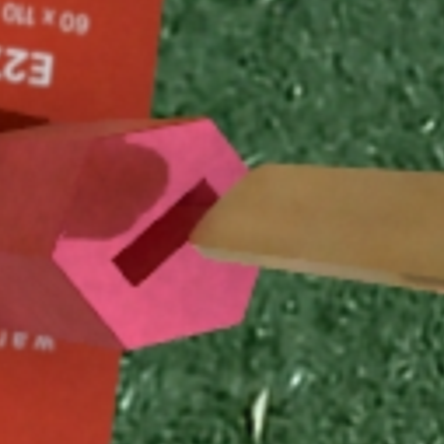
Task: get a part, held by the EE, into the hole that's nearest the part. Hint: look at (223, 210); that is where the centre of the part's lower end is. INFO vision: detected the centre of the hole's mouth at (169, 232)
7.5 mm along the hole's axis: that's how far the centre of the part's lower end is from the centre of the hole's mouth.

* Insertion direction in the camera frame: [-0.58, 0.07, 0.81]

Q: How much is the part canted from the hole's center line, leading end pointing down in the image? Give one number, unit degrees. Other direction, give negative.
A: -1
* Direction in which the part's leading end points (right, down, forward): [-0.57, 0.05, 0.82]
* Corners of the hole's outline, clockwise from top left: (110, 260), (204, 177), (226, 206), (134, 289)

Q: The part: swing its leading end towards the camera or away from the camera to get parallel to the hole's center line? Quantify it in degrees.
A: Towards, 1 deg
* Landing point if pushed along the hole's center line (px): (191, 208)

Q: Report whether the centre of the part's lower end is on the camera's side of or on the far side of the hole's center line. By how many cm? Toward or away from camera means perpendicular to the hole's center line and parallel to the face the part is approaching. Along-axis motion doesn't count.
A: Far side, 0.2 cm

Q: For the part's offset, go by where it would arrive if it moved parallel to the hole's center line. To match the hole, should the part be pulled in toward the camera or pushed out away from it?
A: Pulled in
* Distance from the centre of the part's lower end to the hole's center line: 0.3 cm
